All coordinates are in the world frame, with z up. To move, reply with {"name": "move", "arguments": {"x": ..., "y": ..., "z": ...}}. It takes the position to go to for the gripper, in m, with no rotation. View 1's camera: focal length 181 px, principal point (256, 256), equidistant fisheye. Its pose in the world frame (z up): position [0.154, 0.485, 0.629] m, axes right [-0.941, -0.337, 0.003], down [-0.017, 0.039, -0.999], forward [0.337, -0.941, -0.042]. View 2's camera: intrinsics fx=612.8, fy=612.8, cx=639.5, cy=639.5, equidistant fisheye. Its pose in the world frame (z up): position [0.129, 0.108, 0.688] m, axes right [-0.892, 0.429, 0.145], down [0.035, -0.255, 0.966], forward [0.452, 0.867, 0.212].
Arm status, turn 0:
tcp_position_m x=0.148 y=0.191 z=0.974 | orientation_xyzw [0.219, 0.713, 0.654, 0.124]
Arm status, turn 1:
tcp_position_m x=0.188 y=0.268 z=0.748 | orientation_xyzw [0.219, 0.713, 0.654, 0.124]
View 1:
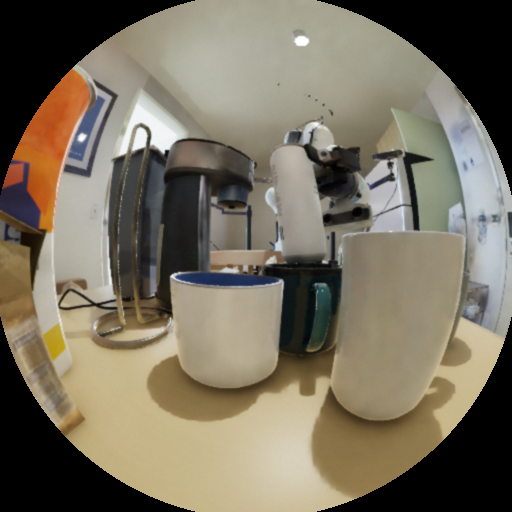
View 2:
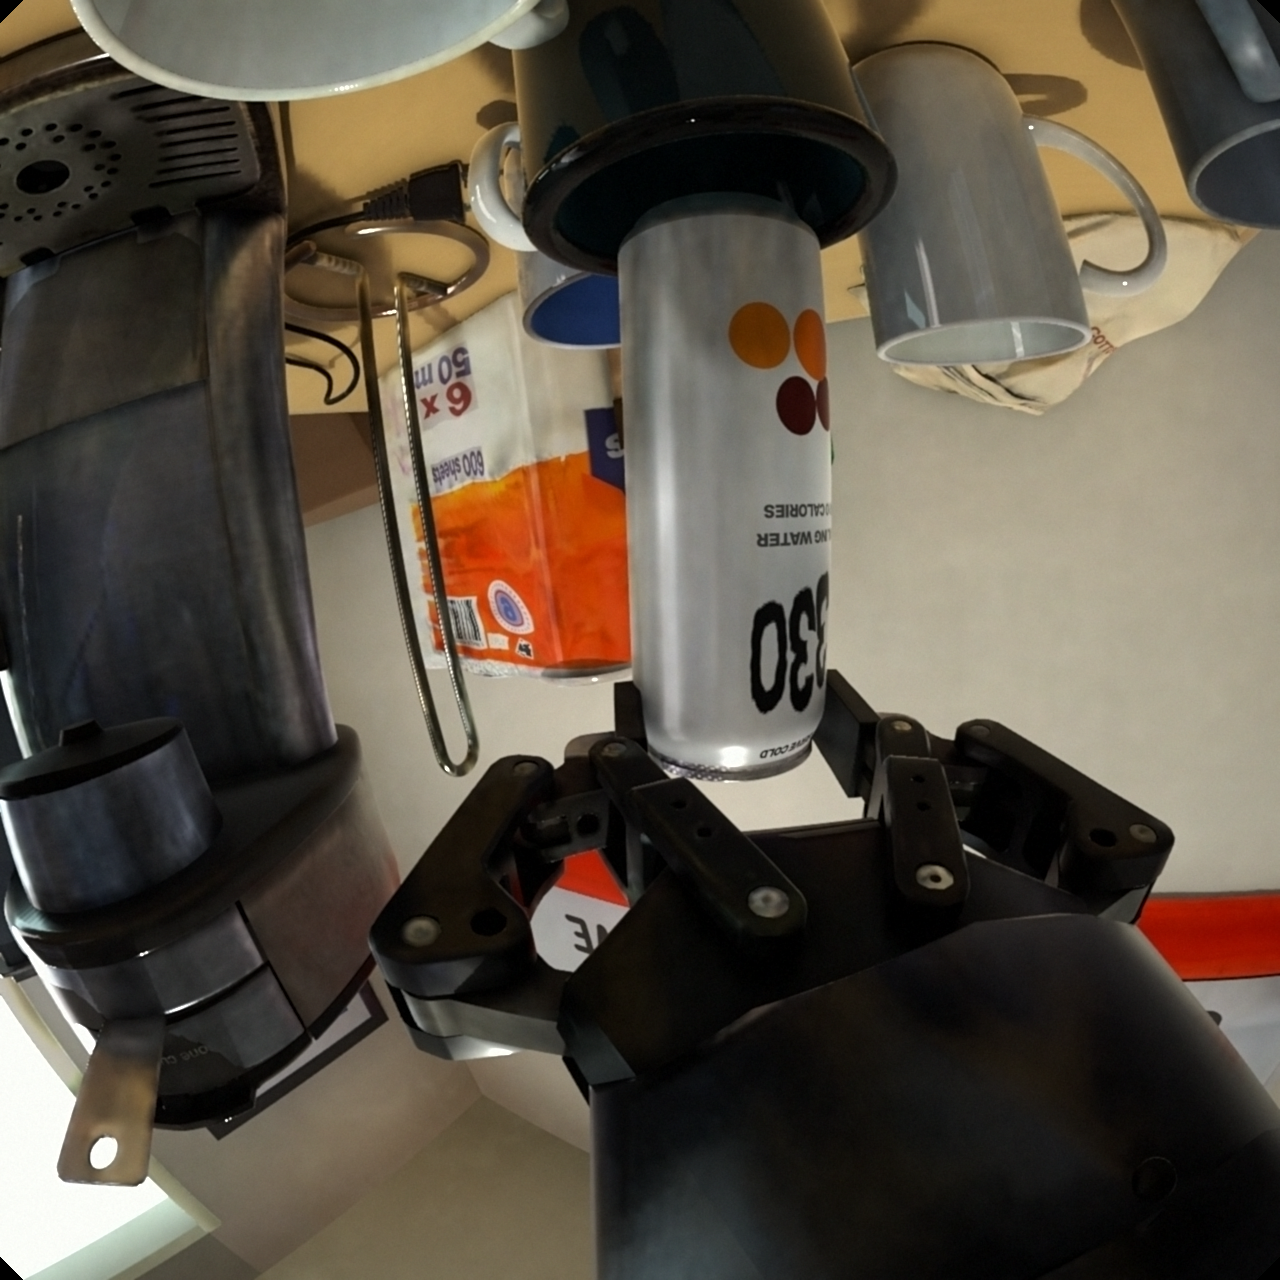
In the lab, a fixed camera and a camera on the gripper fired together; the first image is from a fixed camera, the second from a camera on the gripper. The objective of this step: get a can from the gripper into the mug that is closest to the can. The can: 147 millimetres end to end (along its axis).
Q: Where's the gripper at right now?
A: x=0.188 y=0.268 z=0.748
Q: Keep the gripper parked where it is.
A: {"name": "move", "arguments": {"x": 0.188, "y": 0.268, "z": 0.748}}
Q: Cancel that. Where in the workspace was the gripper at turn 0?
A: x=0.148 y=0.191 z=0.974
